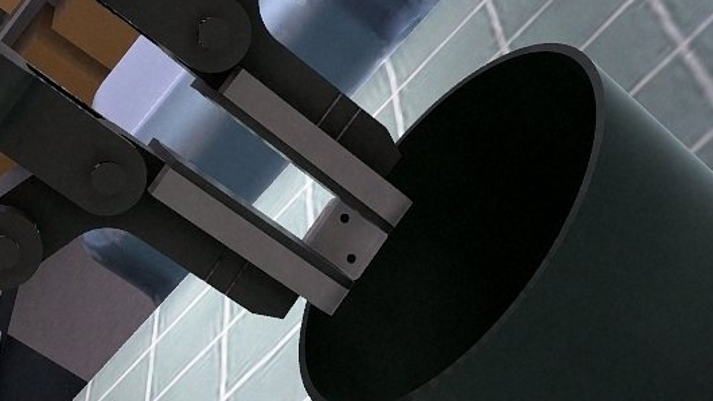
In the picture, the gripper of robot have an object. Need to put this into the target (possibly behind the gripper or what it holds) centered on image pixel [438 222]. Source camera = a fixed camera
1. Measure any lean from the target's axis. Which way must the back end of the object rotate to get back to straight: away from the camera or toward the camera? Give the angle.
Toward the camera, 17.2°

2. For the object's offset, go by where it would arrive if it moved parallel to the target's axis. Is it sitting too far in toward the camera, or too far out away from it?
Too far out away from it

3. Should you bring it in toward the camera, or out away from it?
In toward the camera

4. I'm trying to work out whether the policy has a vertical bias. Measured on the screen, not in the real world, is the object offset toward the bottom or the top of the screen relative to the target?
Bottom
